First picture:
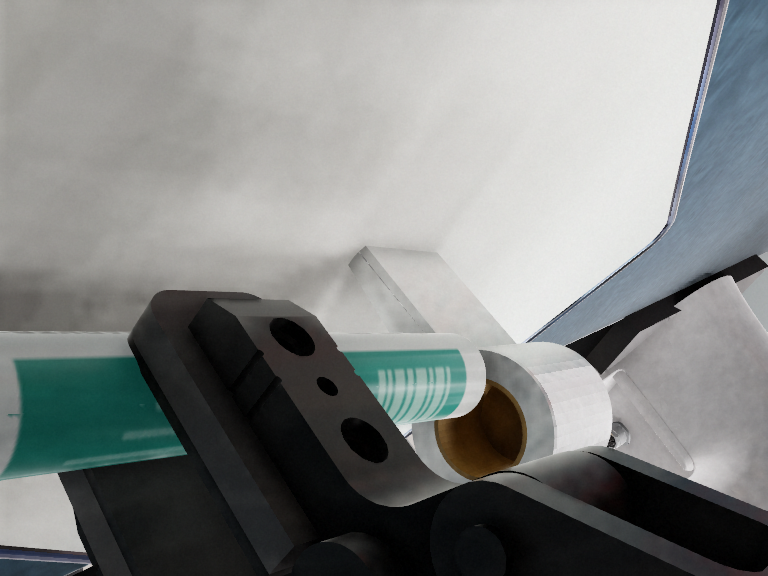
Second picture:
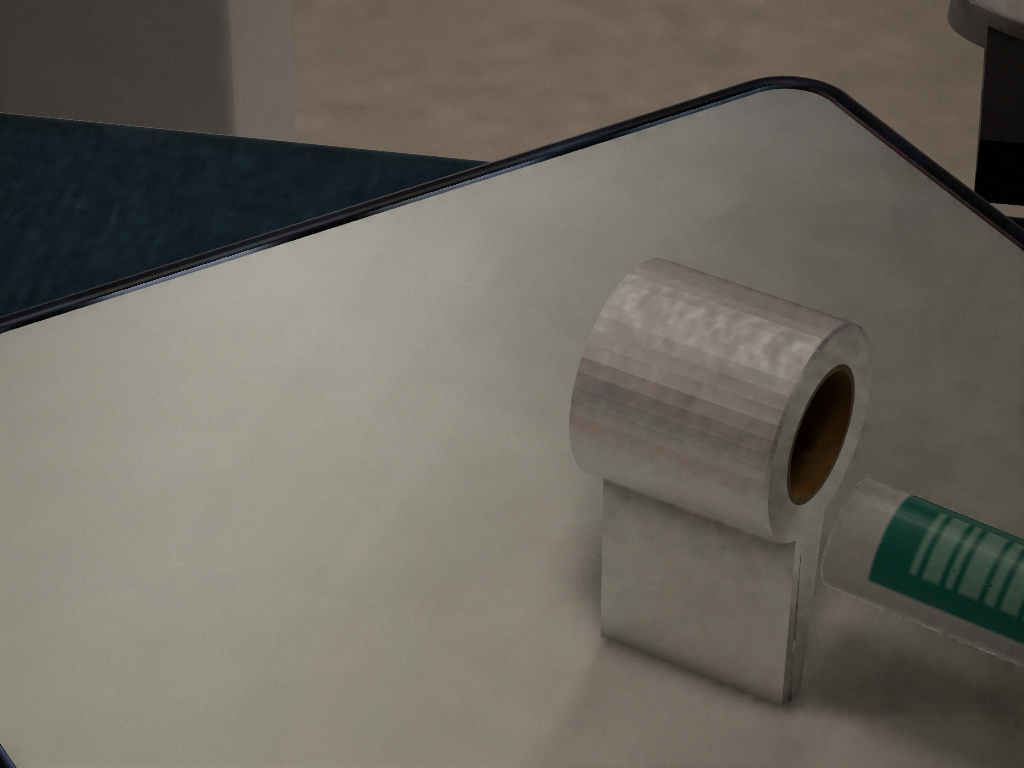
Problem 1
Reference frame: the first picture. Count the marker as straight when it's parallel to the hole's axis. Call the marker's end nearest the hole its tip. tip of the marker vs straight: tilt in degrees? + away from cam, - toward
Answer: -3°

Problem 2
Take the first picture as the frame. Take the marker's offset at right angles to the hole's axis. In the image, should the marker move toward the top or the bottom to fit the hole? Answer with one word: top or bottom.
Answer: bottom

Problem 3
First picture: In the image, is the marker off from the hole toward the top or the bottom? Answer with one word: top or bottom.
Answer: top

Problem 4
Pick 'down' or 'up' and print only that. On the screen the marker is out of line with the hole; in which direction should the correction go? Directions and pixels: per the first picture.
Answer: down

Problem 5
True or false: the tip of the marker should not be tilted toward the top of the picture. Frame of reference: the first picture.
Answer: False
